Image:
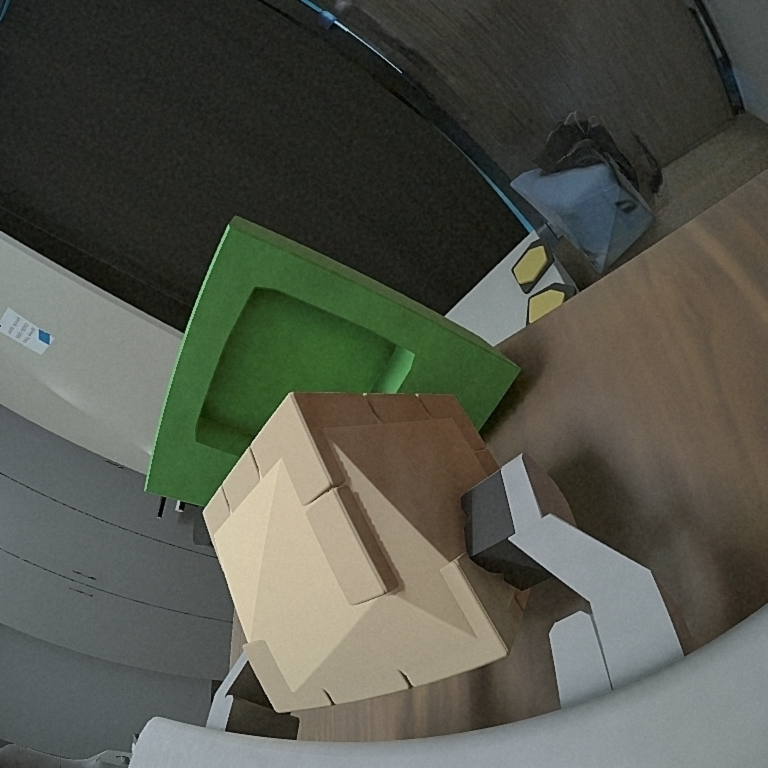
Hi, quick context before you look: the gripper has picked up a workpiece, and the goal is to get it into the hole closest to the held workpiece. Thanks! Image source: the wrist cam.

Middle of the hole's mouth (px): (302,398)
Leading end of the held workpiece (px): (326,454)
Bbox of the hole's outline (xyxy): [190, 279, 420, 481]
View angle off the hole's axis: 33°
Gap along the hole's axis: 29.5 mm
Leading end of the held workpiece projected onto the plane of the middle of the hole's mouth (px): (309,396)

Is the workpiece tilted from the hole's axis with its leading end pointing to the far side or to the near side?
Near side

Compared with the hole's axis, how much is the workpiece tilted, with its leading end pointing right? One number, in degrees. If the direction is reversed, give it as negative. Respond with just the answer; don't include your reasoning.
-8

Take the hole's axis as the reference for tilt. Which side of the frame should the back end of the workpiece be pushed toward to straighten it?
Left

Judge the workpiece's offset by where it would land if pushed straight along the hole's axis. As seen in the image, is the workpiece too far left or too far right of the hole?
Too far right

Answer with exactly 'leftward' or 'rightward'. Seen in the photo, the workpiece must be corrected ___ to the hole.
leftward
